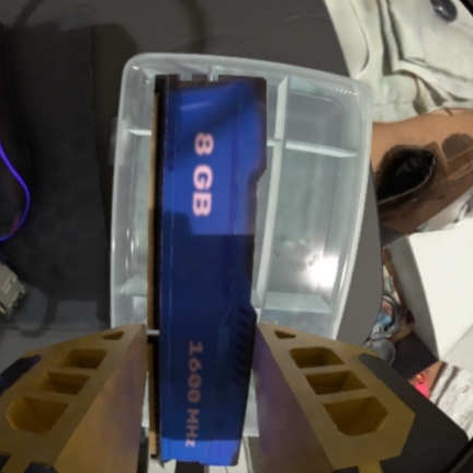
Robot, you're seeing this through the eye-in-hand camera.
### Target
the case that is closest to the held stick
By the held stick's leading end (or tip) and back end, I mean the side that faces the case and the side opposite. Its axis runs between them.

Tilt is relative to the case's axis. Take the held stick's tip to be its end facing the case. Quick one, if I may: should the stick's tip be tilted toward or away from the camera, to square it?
Toward

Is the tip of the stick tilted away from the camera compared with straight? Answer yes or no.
yes

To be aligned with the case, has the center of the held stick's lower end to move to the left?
no

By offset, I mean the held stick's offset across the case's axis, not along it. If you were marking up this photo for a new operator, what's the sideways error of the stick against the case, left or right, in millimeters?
Left, 8 mm

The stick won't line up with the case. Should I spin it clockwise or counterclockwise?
Spin it 3° clockwise.

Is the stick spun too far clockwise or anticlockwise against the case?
anticlockwise

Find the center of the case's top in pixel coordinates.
(234, 279)

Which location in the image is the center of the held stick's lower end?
(209, 294)

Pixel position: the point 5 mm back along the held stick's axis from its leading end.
(209, 299)

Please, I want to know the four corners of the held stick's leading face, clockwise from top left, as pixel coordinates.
(171, 81), (264, 84), (236, 456), (163, 452)

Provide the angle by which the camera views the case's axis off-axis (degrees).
19°

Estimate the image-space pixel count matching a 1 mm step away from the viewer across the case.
2.7

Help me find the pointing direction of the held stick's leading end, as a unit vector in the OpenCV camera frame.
[0.06, -0.14, 0.99]

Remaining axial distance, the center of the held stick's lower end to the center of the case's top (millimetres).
13 mm

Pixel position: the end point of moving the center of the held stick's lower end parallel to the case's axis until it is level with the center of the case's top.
(210, 281)

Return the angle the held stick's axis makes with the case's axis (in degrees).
6°
